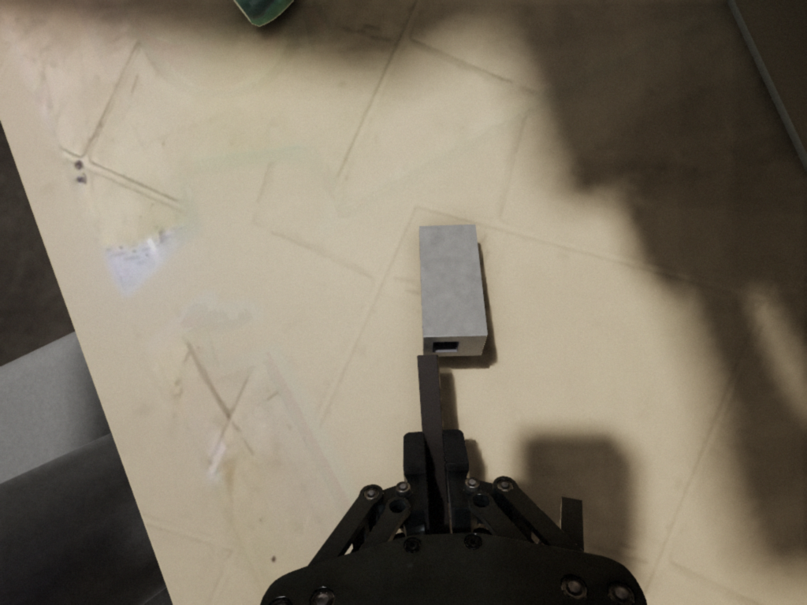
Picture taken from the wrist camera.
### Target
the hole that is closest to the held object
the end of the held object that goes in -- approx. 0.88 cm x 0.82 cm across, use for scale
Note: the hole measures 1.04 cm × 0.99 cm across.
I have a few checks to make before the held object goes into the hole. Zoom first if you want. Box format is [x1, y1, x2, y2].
[370, 330, 480, 440]
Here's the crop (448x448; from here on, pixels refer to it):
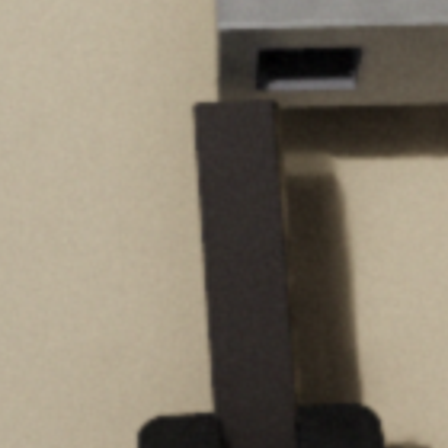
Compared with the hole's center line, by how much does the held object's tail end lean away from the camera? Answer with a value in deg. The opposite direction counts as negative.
+21
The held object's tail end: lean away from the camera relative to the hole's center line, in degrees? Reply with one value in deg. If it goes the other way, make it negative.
+21
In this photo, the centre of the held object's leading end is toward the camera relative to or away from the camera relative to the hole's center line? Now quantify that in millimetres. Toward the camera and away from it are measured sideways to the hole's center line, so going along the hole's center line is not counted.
away, 0.6 mm
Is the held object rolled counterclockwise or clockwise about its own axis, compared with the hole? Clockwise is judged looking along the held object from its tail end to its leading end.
counterclockwise
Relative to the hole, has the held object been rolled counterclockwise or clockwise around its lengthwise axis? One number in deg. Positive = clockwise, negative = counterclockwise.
-6
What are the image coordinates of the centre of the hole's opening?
(308, 69)
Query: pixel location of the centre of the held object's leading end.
(236, 101)
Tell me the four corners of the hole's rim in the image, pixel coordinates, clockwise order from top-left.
(258, 49), (363, 46), (355, 88), (256, 91)
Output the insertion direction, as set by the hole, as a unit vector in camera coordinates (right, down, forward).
[-0.01, -0.88, 0.48]
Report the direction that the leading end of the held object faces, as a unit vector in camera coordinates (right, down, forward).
[-0.05, -0.99, 0.13]
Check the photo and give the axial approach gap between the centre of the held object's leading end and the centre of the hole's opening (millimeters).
2.7 mm
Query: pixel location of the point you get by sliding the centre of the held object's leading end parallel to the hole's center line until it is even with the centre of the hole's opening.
(235, 75)
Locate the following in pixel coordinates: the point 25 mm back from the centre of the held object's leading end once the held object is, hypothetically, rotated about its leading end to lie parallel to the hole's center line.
(246, 361)
